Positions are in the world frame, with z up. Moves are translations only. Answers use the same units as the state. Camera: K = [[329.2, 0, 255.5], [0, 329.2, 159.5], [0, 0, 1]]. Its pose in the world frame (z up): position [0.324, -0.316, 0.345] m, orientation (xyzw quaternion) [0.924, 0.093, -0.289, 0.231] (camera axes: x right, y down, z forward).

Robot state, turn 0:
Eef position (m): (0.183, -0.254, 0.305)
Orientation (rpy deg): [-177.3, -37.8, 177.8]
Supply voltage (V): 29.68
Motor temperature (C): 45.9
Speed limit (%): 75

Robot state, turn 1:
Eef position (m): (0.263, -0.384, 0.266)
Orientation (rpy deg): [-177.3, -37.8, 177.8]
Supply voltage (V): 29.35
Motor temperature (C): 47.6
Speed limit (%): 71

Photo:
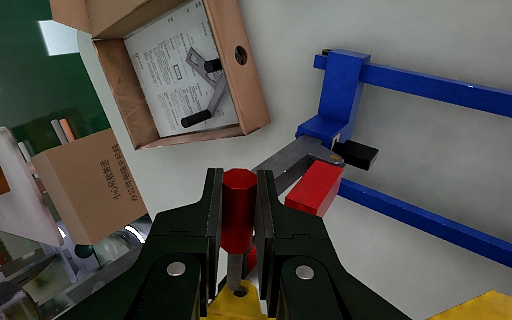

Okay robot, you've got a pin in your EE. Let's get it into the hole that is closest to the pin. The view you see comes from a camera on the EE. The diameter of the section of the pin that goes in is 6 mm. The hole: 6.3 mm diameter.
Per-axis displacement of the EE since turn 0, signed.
(0.080, -0.130, -0.039)

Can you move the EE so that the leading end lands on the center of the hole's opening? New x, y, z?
(0.261, -0.395, 0.258)

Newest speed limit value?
71%
